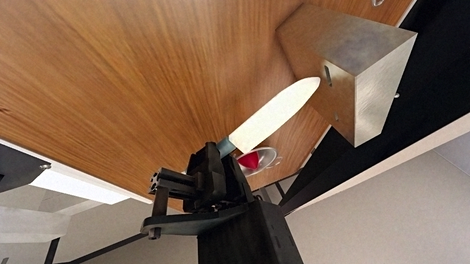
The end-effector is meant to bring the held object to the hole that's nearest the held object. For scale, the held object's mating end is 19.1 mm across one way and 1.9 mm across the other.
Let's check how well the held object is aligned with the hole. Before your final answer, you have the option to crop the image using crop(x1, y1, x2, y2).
crop(250, 40, 370, 160)
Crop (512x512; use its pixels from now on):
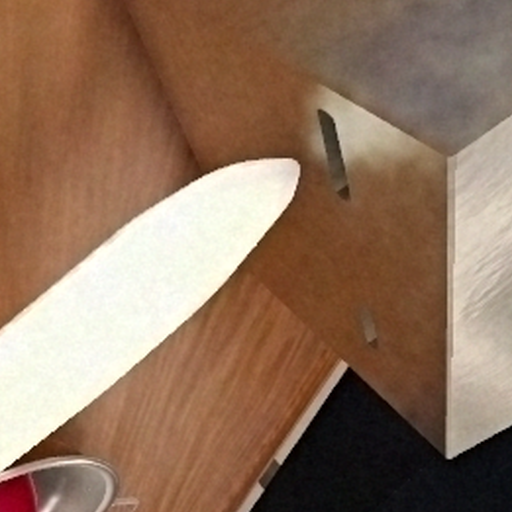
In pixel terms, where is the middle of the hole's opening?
x=335, y=159
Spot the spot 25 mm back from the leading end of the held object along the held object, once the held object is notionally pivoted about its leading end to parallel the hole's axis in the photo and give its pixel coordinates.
x=170, y=261
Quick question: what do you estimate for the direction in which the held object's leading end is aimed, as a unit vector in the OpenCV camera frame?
[0.75, -0.59, -0.31]
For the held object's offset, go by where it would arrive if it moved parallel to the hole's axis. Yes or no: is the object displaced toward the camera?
No
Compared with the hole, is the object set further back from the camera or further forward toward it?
Further back
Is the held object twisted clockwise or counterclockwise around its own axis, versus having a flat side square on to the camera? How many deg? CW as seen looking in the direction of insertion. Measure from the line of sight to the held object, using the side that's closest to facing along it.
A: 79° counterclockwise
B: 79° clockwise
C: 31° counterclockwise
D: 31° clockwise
D
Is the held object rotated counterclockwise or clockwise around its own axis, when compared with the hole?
counterclockwise
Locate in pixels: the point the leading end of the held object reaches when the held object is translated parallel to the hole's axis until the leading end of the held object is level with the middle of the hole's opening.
x=308, y=156
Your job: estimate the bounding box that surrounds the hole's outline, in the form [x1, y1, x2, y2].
[318, 108, 350, 202]
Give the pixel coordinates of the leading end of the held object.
x=298, y=164
